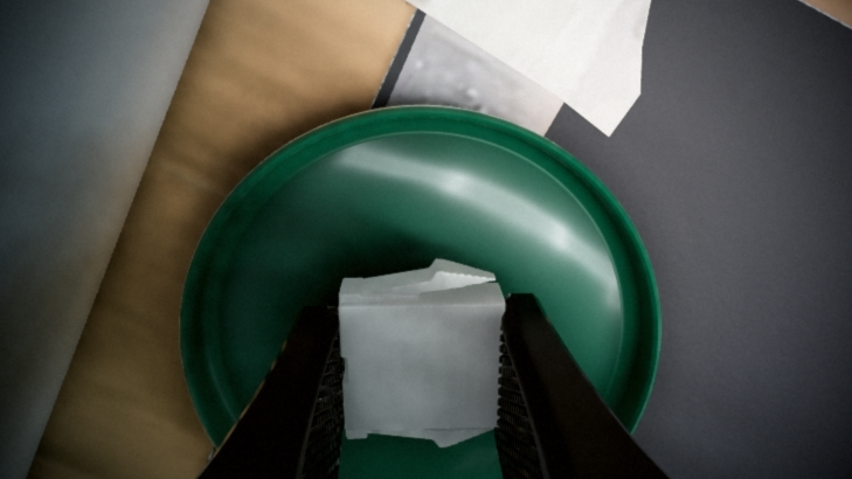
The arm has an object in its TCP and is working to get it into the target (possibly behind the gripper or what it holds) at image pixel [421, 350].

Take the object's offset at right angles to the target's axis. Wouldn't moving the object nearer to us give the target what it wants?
No
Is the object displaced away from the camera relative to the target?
No
